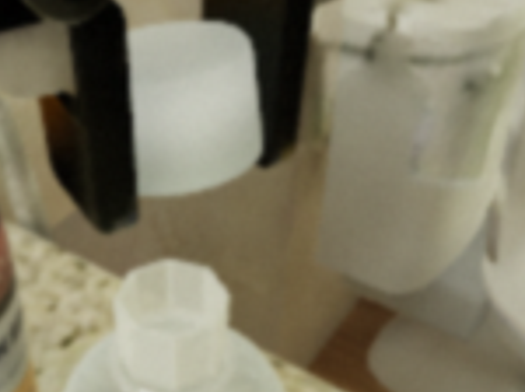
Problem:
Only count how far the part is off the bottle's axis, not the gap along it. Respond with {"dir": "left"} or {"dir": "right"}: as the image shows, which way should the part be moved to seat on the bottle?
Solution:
{"dir": "left"}

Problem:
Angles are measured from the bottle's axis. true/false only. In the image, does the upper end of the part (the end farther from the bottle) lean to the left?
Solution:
true

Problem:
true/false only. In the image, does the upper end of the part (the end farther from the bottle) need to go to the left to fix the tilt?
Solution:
false

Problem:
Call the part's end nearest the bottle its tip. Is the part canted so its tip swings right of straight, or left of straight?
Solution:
Right

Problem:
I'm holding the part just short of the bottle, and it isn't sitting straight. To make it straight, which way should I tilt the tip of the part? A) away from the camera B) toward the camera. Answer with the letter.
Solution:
A
